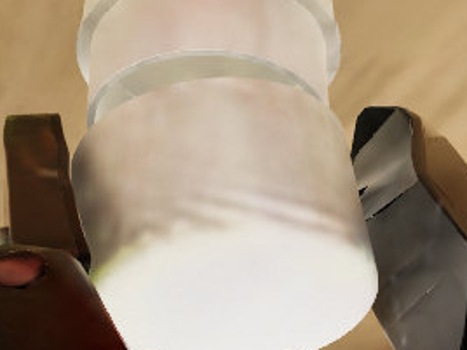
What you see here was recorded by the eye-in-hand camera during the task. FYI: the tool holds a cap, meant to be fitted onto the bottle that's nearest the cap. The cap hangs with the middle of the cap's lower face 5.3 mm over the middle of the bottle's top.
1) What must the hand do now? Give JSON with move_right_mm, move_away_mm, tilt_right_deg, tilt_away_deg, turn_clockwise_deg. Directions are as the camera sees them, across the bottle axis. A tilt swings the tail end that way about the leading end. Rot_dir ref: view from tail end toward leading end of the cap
{"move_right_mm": -0.2, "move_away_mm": 0.4, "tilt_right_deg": -9, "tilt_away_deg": -2, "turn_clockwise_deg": 0}
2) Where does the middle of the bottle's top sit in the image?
(205, 130)
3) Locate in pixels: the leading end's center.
(206, 162)
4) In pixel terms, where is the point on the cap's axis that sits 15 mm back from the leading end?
(225, 270)
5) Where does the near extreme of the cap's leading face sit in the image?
(209, 76)
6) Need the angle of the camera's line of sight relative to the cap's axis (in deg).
55.5
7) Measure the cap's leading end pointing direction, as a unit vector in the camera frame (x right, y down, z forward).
[0.00, -0.75, 0.66]
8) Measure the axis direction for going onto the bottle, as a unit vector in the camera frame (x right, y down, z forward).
[0.16, -0.73, 0.66]
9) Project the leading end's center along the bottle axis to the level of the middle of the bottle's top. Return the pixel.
(207, 128)
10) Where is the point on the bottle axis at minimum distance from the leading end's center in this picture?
(204, 164)
